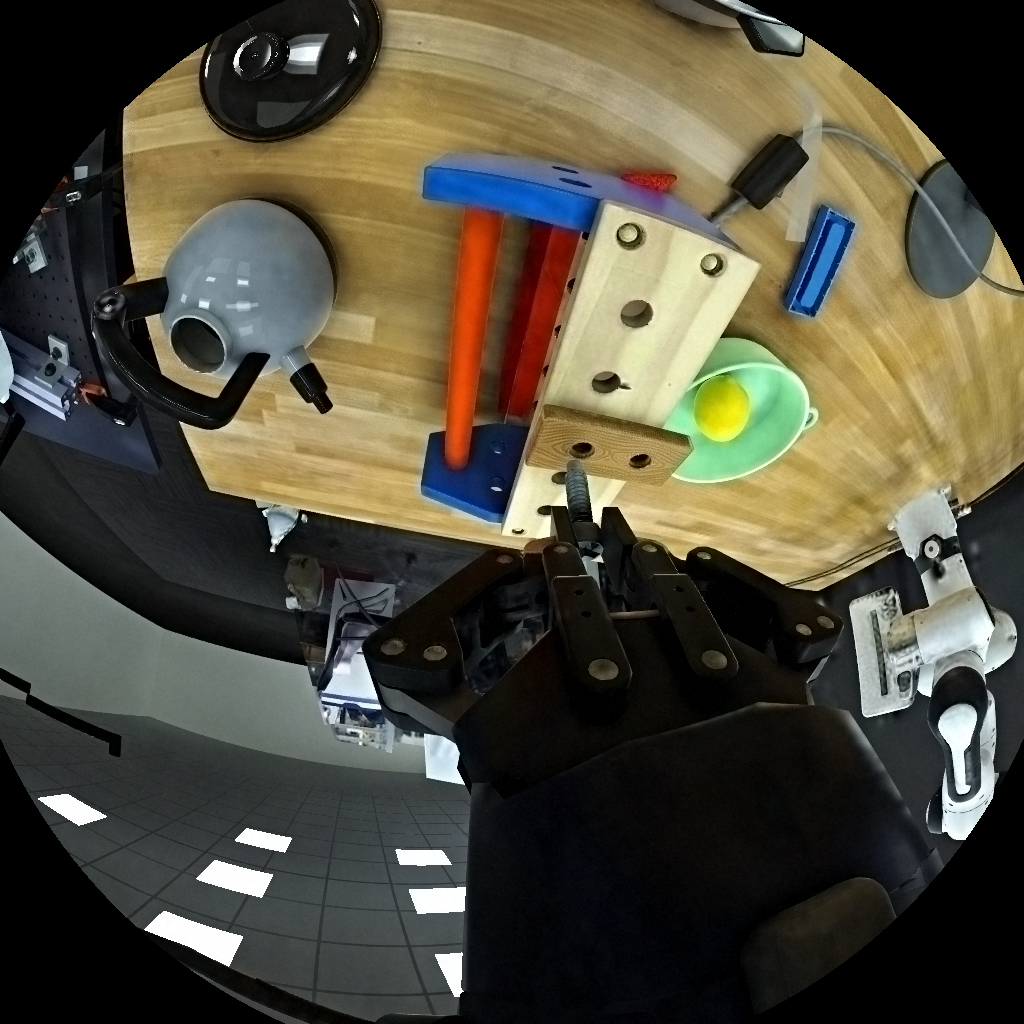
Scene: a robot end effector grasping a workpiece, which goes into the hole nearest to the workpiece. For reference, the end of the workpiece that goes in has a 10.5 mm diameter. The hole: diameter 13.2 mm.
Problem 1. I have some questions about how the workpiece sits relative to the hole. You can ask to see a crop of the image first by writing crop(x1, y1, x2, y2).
crop(510, 420, 620, 530)
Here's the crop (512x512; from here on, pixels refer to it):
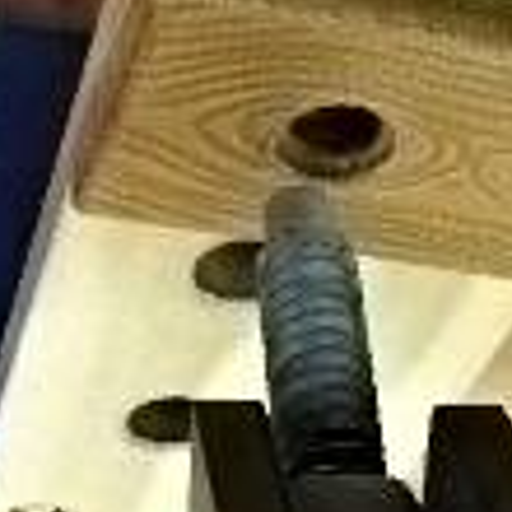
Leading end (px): [298, 209]
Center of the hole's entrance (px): [335, 144]
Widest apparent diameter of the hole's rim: 114 px
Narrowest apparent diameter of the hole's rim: 72 px
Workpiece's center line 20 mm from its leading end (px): [316, 347]
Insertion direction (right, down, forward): [0.00, -0.86, 0.51]
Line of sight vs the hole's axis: 50.9°
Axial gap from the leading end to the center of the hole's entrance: 10.3 mm
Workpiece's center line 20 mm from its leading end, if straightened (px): [315, 360]
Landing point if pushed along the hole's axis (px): [290, 138]
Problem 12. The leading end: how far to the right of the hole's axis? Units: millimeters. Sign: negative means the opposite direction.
-5.1
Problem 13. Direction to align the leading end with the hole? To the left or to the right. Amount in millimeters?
5.1 mm right
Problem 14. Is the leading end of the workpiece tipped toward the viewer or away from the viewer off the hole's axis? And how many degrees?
6.3° away
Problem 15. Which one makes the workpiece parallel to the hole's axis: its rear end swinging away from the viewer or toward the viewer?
Away
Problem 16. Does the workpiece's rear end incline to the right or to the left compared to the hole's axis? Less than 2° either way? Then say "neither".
neither
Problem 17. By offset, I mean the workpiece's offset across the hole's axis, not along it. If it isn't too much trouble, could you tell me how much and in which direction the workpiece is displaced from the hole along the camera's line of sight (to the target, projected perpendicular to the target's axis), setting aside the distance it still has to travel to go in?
2.1 mm toward the camera
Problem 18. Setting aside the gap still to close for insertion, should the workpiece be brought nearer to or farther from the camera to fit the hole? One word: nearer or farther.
farther
